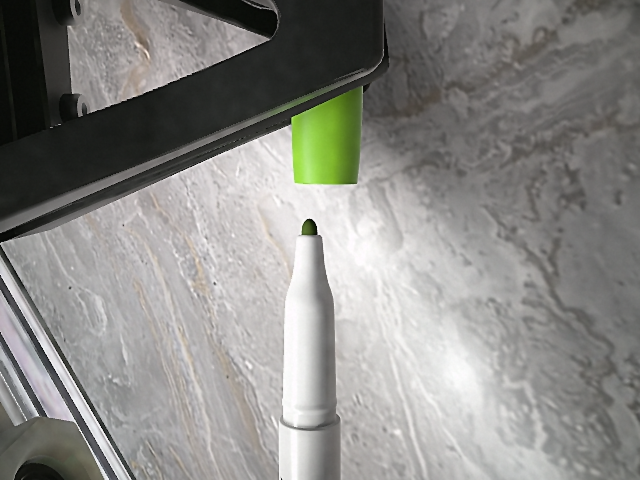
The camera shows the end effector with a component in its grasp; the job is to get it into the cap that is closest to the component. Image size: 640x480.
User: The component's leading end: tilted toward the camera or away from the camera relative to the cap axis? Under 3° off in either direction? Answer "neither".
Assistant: away
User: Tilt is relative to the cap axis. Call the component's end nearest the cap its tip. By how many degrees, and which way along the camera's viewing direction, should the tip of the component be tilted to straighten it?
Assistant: 4.9° toward the camera
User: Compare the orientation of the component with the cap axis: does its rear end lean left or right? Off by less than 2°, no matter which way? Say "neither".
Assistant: neither
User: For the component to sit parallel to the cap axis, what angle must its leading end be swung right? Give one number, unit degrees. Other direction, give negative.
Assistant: 0.8
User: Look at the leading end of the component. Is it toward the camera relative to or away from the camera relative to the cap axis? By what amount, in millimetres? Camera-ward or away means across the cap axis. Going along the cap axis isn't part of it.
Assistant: Can't tell exactly from this view: somewhere between 20.0 mm toward and 2.0 mm away. A closer look or another angle would help.
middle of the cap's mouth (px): [325, 183]
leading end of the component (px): [309, 218]
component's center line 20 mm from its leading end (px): [309, 342]
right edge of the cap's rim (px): [353, 183]
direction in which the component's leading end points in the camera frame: [0.00, -1.00, -0.05]
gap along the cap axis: 5.3 mm
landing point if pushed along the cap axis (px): [309, 184]
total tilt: 5.0°
